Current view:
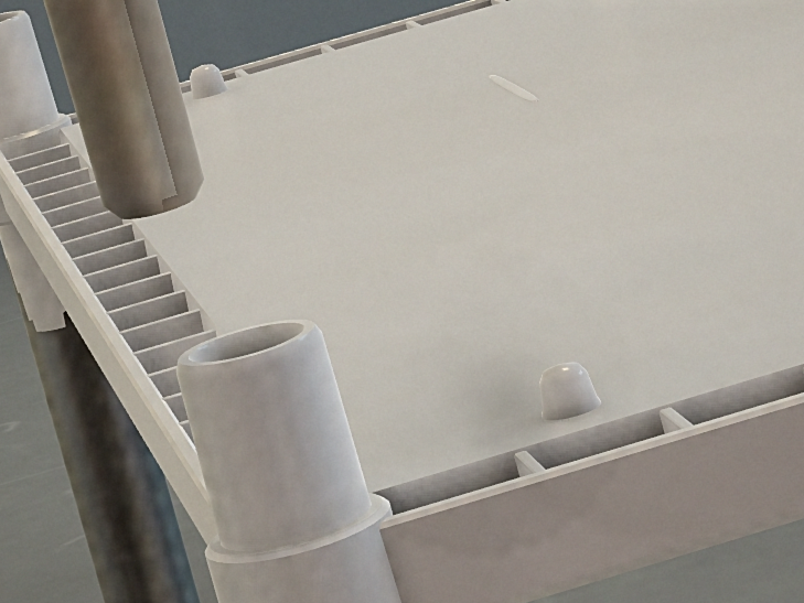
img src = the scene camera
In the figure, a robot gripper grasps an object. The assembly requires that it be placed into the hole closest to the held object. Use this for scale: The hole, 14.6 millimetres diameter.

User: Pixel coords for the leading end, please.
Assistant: (157, 209)
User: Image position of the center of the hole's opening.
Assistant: (246, 342)
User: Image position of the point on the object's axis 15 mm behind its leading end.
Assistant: (129, 100)
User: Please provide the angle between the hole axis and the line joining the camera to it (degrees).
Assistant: 78
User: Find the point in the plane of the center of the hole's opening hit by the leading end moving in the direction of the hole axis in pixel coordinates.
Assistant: (196, 348)
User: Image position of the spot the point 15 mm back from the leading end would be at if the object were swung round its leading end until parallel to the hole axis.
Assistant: (127, 100)
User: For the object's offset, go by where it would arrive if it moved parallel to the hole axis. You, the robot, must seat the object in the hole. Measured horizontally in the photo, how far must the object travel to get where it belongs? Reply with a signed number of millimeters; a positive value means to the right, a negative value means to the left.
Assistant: +6.7 mm
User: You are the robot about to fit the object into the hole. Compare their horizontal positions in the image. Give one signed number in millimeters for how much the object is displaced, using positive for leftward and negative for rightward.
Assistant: +6.7 mm
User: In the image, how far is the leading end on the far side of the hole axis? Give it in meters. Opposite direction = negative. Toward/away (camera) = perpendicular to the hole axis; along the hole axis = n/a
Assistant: 0.0046
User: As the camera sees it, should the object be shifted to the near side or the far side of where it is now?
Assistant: the near side
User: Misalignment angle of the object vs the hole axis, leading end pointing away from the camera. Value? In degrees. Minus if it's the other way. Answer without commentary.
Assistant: -1
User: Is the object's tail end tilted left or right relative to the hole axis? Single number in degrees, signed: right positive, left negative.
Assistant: 1
